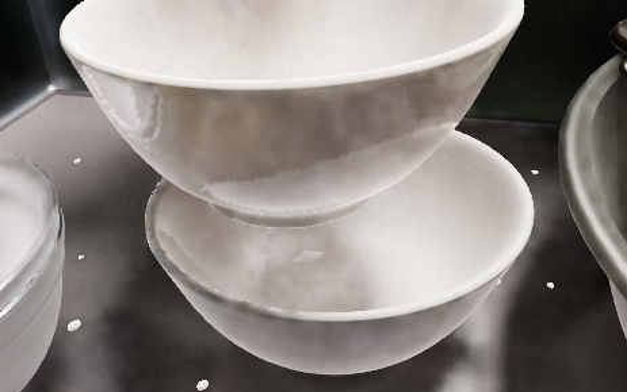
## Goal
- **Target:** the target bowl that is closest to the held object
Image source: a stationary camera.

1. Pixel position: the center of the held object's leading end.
(289, 182)

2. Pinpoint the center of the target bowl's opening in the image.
(330, 191)

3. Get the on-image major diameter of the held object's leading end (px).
178 px

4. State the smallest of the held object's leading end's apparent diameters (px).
89 px

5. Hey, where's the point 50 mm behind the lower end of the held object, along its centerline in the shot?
(284, 12)

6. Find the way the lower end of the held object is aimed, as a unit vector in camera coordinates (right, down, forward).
[0.07, 0.79, 0.61]

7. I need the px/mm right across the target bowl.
3.3

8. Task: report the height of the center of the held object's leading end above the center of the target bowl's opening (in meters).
0.0027 m

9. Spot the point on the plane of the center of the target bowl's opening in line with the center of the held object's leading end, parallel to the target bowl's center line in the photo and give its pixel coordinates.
(289, 189)

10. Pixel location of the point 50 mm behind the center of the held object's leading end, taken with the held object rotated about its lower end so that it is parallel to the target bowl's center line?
(279, 13)

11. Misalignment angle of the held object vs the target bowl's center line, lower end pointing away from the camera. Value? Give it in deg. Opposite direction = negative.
0

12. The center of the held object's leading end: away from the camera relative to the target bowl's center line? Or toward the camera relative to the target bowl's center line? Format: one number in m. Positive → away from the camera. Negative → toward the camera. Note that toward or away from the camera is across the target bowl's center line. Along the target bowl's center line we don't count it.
0.0024

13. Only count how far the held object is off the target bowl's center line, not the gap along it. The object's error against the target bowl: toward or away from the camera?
Away

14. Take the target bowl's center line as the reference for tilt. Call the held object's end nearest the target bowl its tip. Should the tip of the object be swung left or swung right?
It should be swung right.

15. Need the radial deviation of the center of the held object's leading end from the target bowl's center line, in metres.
0.0126 m
